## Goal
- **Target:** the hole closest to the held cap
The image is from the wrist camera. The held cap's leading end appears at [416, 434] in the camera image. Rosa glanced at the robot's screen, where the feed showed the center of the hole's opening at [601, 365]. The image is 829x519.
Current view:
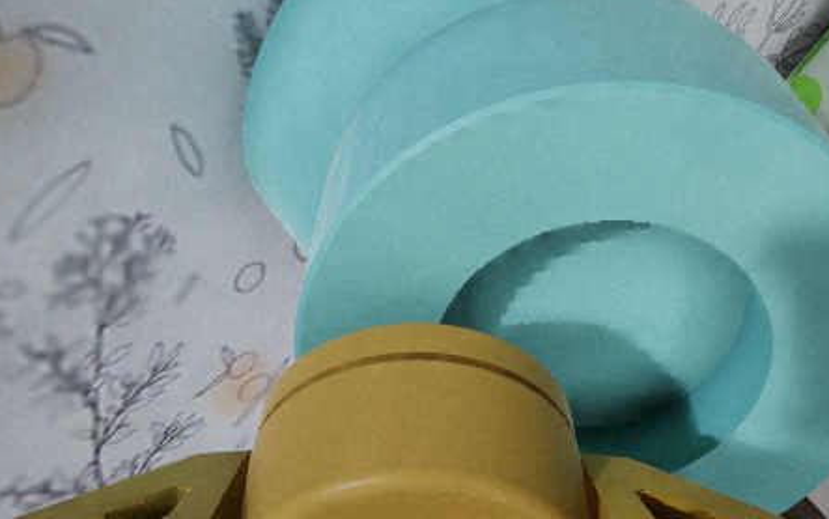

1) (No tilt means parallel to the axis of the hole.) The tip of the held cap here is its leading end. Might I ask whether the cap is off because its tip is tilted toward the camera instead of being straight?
Yes

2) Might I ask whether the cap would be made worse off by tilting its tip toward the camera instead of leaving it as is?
Yes

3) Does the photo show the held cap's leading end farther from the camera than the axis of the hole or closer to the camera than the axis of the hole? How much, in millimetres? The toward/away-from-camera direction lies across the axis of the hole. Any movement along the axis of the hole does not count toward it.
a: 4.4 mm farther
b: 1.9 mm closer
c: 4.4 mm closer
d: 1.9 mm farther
b

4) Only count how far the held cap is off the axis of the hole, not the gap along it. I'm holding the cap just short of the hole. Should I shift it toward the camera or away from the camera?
I should shift it away from the camera.

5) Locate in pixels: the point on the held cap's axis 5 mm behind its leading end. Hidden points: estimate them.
[416, 478]

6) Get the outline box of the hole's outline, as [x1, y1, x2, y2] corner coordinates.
[431, 220, 772, 488]

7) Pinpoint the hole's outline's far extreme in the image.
[606, 488]

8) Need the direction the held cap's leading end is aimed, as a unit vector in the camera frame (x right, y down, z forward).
[-0.03, -0.55, 0.83]

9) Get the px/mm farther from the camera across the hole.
7.4

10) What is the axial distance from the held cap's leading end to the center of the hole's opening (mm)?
9.6
